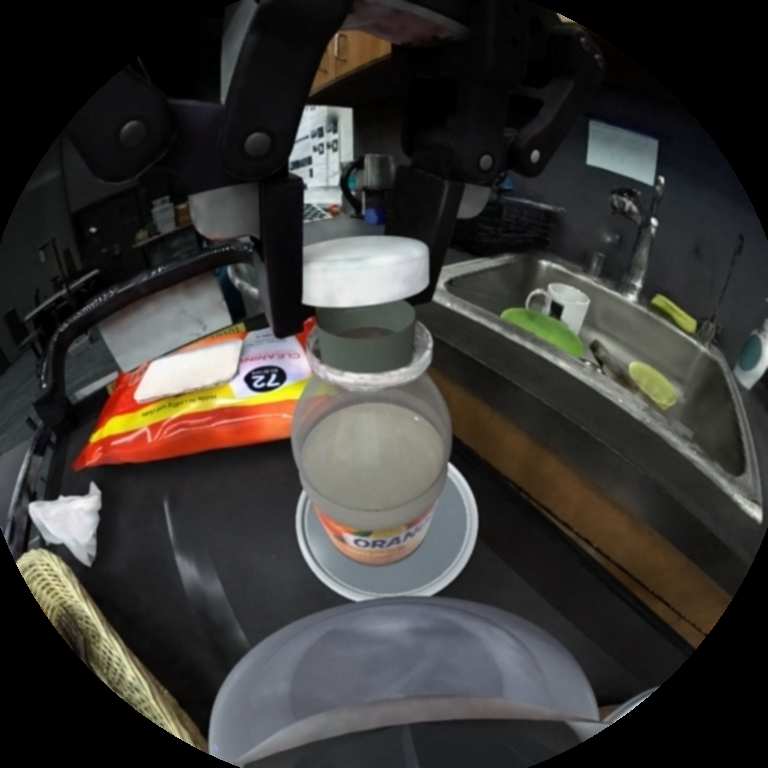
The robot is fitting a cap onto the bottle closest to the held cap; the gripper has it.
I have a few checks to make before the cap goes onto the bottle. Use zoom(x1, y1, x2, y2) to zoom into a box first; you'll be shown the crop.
zoom(260, 220, 520, 480)
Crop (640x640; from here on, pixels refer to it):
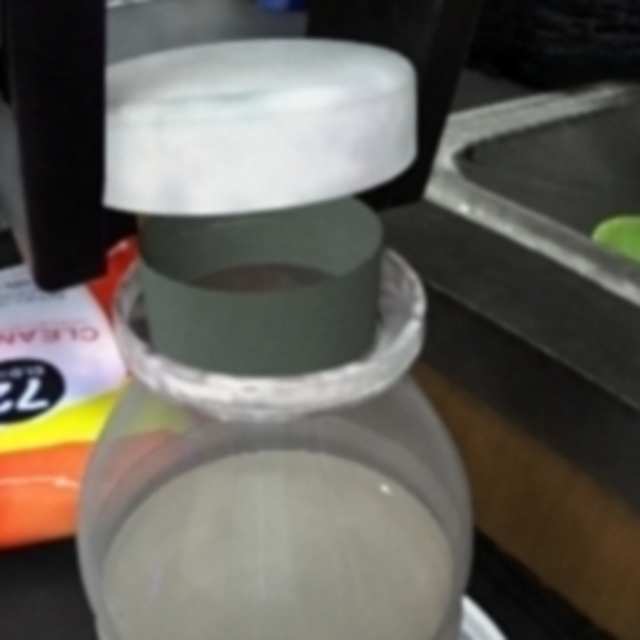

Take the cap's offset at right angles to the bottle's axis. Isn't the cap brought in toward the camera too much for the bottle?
No

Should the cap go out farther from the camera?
No

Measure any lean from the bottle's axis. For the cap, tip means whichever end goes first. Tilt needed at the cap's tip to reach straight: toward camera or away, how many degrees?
Away, 3°

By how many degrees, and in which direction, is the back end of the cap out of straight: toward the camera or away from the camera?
3°, away from the camera

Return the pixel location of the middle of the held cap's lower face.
(241, 152)

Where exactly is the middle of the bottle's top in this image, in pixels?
(268, 283)

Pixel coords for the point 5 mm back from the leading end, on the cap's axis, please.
(237, 105)

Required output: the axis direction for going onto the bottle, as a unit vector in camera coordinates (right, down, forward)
[0.01, 0.75, 0.66]

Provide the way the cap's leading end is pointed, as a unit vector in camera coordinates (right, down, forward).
[0.05, 0.79, 0.61]

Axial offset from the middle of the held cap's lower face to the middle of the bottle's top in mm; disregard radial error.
15.1 mm

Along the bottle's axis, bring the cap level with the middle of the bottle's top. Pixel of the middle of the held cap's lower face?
(248, 277)

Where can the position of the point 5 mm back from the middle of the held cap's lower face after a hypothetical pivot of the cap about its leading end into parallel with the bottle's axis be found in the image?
(238, 106)

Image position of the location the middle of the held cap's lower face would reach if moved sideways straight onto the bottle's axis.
(263, 155)
